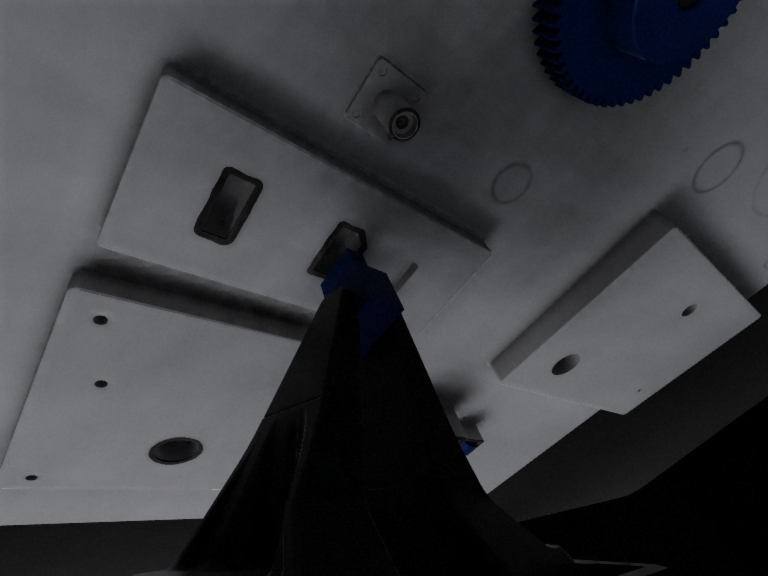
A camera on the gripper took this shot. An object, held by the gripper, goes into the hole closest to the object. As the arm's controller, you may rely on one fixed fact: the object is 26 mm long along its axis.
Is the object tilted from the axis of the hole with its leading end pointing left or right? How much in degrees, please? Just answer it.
1° left

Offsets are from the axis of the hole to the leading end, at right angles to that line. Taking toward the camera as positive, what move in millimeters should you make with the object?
3.9 mm

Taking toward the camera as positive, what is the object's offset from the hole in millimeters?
-3.9 mm
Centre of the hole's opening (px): x=340, y=254
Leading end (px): x=343, y=270
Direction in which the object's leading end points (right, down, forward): [-0.31, -0.65, 0.70]
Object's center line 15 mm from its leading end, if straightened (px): x=355, y=301
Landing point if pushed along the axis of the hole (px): x=341, y=263
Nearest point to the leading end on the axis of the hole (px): x=342, y=261
